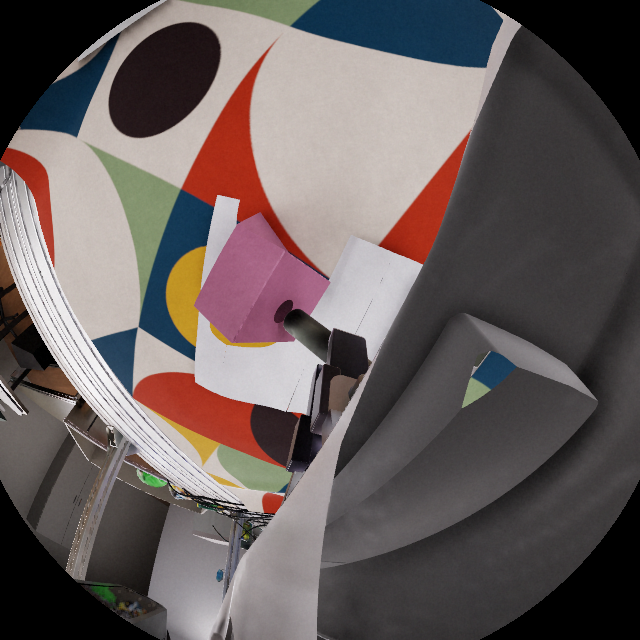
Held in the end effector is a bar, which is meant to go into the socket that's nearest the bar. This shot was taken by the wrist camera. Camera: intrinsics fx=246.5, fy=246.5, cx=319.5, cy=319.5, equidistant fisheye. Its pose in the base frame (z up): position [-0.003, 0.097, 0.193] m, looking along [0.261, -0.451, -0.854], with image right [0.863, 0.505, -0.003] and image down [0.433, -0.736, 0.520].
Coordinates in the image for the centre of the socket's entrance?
[283, 311]

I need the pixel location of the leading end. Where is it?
[289, 316]

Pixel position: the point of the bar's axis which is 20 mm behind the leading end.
[312, 335]

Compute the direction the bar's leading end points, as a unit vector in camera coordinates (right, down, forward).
[-0.71, -0.52, 0.47]

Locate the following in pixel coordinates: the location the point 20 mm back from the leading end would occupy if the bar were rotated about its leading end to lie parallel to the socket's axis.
[315, 335]

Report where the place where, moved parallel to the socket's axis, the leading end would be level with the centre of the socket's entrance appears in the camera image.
[284, 312]

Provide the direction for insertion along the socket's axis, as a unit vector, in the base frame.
[-0.82, -0.14, -0.55]

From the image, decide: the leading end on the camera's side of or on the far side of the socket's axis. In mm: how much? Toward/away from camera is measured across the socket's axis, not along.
Far side, 2 mm

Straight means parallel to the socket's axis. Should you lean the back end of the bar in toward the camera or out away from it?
away

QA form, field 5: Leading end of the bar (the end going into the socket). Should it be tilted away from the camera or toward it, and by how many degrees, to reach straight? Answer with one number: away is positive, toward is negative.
-9°

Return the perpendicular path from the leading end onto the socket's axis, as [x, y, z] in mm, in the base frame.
[-0.9, 1.2, 1.0]

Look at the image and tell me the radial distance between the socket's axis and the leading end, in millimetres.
2 mm
